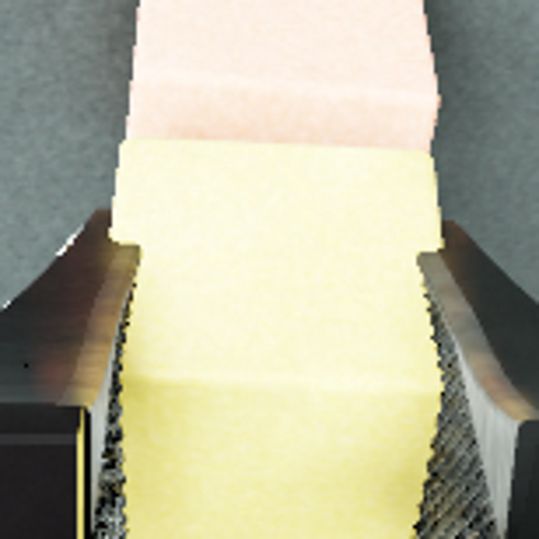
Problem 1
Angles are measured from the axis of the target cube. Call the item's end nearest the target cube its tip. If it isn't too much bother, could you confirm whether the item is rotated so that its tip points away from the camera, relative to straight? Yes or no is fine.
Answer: No
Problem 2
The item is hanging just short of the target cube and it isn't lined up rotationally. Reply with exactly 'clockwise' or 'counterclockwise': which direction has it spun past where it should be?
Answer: counterclockwise
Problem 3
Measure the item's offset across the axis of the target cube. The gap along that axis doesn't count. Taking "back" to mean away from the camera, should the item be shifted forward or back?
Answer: forward
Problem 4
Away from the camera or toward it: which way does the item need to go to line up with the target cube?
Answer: toward
